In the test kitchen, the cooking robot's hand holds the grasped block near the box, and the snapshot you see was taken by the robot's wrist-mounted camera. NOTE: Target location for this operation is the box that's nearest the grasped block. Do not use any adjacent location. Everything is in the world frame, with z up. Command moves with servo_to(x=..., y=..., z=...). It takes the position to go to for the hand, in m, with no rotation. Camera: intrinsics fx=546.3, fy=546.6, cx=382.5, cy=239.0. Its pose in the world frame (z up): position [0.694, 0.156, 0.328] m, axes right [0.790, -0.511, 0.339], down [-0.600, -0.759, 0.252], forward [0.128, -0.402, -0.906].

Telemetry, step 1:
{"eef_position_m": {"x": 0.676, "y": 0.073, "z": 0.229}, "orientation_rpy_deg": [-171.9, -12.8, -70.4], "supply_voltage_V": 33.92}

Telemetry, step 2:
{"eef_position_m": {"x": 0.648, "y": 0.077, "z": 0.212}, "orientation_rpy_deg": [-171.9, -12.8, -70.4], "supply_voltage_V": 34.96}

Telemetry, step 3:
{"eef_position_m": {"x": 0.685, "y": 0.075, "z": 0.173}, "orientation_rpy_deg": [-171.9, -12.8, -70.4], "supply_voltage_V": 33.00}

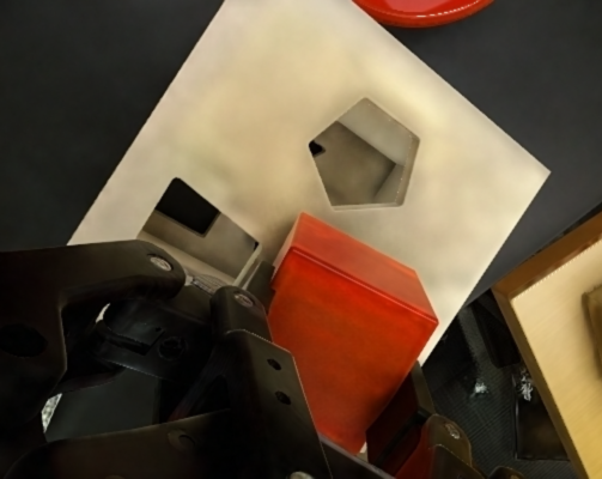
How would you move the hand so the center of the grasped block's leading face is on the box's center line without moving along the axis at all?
servo_to(x=0.698, y=0.092, z=0.173)
